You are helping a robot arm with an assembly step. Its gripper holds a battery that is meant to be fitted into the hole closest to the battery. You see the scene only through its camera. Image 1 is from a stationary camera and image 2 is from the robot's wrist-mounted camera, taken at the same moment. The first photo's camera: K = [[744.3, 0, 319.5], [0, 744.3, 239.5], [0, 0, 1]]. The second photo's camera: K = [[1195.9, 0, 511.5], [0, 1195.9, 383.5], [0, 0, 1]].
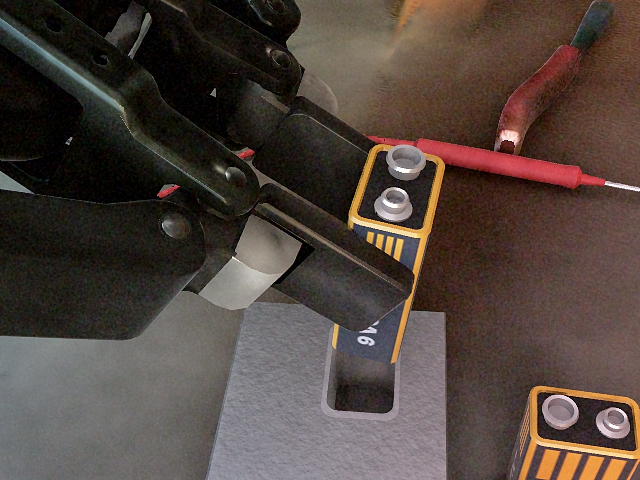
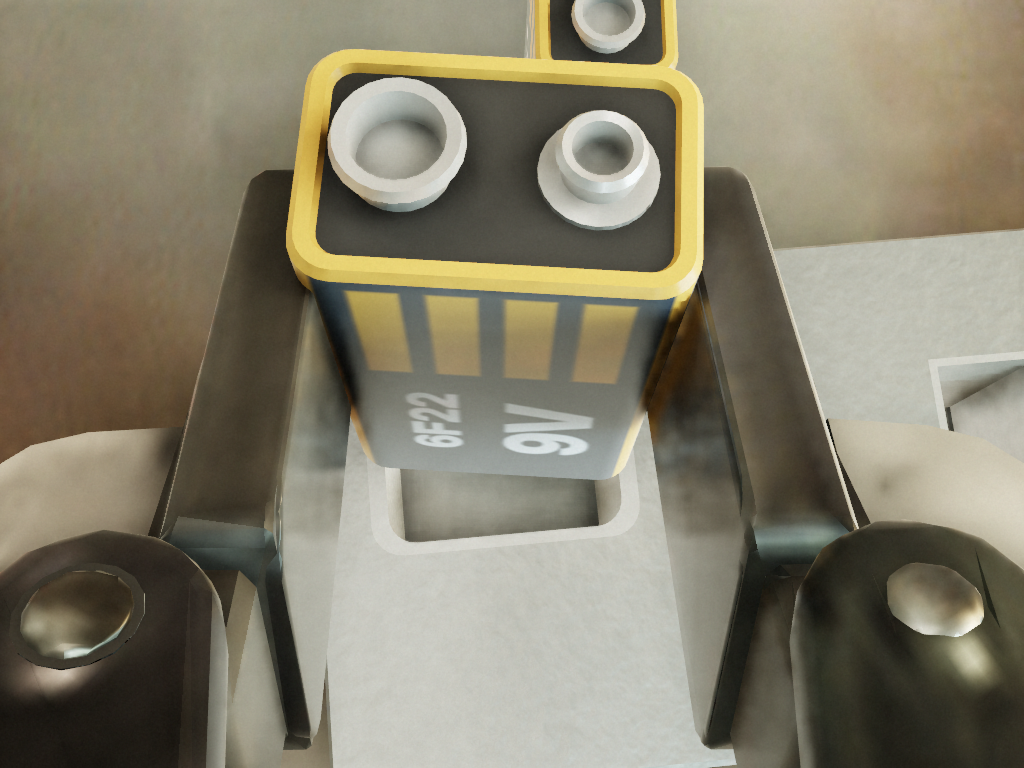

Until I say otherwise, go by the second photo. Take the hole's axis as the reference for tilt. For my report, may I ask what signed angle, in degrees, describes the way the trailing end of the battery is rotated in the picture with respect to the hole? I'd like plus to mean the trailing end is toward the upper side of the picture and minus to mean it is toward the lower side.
+6.2°
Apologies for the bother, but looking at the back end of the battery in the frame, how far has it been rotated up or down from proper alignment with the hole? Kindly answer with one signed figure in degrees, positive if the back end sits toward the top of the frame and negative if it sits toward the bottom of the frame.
+6.2°
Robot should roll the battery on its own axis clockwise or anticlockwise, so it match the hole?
anticlockwise
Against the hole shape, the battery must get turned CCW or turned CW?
CCW
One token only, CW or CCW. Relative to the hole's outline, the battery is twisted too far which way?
CW
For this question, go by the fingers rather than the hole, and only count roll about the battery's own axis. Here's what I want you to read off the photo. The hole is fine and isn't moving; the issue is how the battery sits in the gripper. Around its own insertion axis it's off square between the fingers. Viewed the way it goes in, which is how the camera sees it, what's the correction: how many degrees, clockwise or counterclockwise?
3.9 degrees counterclockwise
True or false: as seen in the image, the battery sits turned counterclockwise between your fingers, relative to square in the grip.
False
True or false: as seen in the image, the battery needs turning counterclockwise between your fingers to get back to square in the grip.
True
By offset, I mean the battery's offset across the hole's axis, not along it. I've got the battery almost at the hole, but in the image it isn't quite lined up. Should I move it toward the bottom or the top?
bottom
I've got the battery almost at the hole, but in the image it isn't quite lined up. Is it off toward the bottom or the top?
top
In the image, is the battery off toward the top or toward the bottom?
Top
